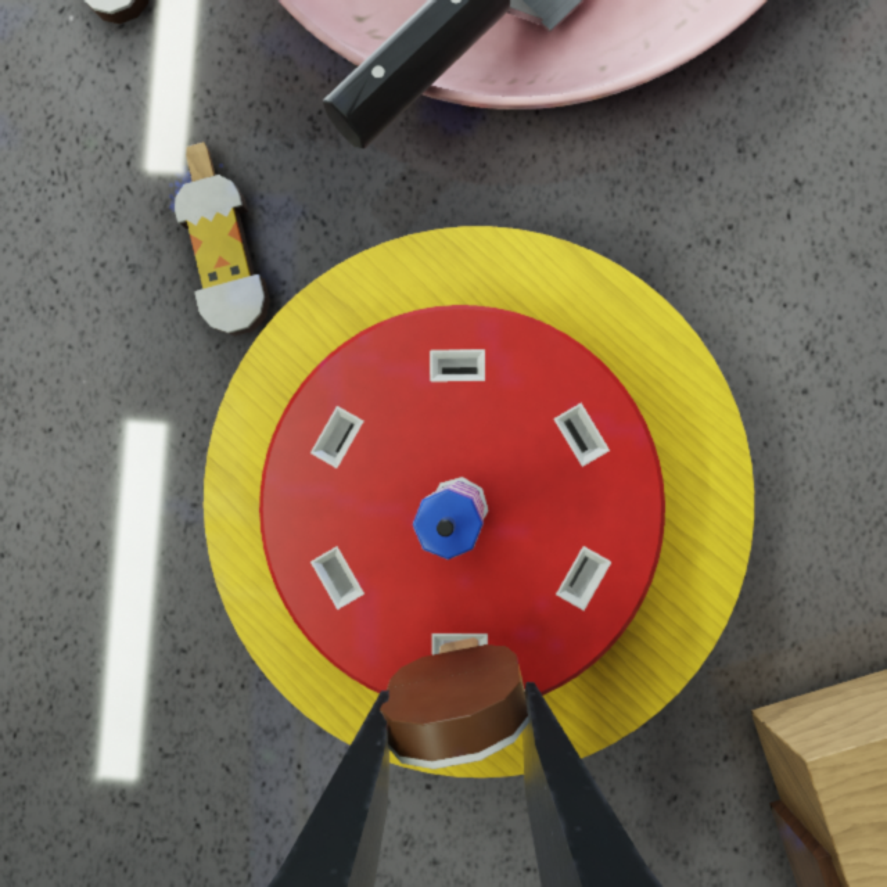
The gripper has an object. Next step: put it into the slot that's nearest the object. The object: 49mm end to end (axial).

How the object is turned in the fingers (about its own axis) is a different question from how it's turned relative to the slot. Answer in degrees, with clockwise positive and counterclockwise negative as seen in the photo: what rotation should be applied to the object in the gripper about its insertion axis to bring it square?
+13°
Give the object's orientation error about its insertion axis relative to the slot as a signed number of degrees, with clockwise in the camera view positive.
-12°
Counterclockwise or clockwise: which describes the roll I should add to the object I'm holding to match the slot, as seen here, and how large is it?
Clockwise, 12°.
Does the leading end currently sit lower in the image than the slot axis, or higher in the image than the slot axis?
higher
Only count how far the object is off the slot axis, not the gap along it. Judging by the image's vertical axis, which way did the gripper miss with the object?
Up
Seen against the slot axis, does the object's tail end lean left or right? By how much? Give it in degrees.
0 deg
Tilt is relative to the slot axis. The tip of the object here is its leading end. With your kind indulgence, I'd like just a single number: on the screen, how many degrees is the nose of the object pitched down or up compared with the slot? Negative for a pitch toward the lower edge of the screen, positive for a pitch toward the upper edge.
+5°
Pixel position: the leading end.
(460, 642)
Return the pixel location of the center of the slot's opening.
(459, 649)
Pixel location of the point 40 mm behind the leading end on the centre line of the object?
(454, 718)
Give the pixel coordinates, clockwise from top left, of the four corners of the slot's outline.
(436, 637), (483, 638), (483, 661), (436, 661)
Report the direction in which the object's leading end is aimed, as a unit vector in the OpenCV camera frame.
[0.05, -0.05, 1.00]
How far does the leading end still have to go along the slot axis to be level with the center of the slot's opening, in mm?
Hard to tell from nearly end-on: roughly 7 to 26 mm. A side view would settle it.
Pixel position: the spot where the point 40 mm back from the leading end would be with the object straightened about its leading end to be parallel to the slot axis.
(453, 700)
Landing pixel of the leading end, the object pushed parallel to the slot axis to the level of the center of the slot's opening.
(461, 631)
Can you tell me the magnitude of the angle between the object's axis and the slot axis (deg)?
5 deg
